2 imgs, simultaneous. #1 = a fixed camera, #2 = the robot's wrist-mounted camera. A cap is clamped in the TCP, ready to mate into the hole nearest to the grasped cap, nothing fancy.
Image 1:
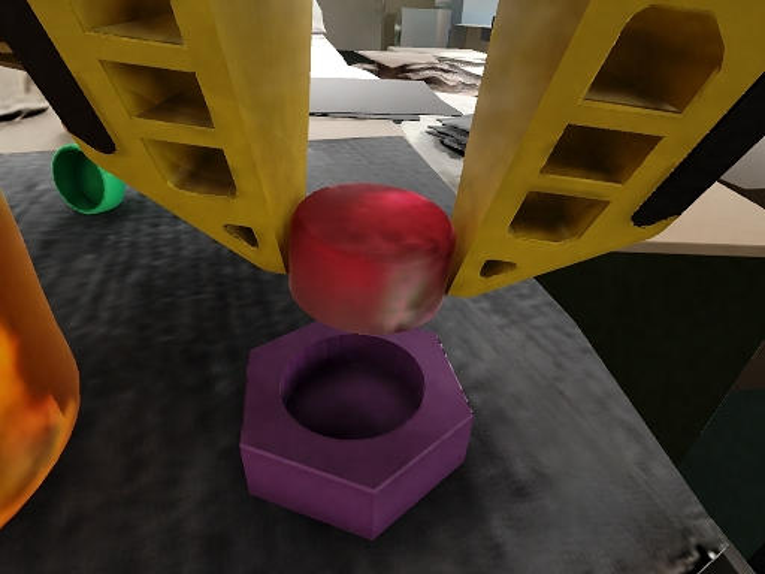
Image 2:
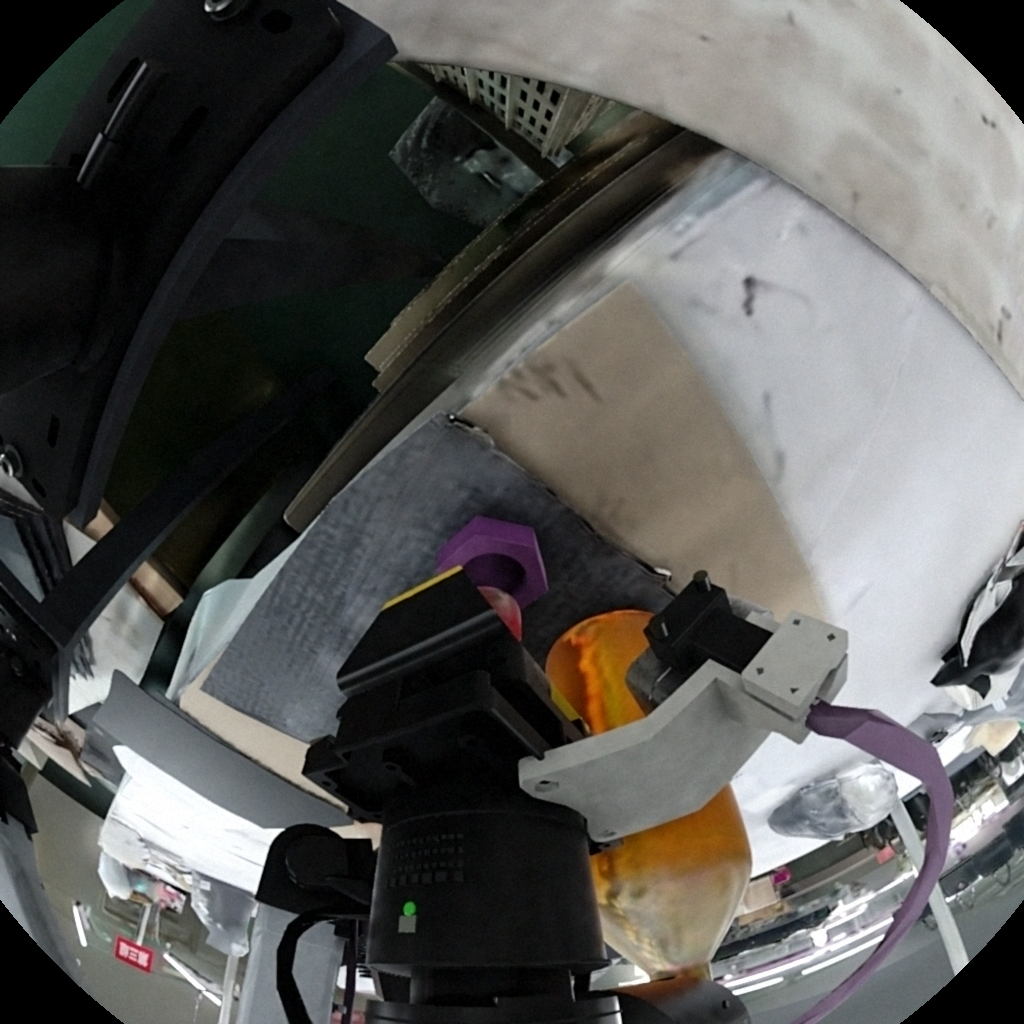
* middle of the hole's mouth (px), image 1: [353, 379]
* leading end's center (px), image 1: [367, 286]
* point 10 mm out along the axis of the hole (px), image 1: [353, 347]
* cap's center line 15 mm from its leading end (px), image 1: [375, 223]
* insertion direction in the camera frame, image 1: [-0.04, 0.84, 0.54]
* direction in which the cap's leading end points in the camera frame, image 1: [-0.13, 0.80, 0.58]
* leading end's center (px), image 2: [484, 614]
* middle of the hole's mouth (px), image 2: [493, 580]
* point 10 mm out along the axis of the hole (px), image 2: [492, 594]
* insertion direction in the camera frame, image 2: [-0.03, -0.51, 0.86]
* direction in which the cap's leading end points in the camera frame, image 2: [-0.03, -0.42, 0.91]
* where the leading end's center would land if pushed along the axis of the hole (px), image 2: [485, 579]
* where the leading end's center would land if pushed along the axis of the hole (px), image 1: [365, 372]
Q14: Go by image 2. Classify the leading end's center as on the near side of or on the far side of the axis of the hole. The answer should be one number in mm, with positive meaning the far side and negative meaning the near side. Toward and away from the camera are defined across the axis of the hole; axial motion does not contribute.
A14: -0.6
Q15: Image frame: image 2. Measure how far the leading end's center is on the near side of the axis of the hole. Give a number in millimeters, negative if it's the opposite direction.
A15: 0.6
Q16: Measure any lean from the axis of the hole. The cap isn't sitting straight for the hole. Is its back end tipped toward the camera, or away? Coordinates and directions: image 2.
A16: Toward
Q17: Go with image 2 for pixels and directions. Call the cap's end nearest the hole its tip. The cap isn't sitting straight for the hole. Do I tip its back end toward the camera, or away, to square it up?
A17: Away
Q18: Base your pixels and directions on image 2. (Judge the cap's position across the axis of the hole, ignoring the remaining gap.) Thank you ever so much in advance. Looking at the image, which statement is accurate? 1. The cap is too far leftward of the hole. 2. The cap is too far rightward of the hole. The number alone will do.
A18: 1
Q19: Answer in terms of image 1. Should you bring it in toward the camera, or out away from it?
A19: In toward the camera
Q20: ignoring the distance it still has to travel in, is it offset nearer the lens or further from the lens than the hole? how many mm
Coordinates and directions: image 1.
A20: further from the lens, 2.6 mm
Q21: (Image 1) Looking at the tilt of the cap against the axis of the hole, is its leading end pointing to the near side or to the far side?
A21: far side
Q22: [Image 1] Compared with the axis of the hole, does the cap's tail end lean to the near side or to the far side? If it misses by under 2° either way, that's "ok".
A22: near side
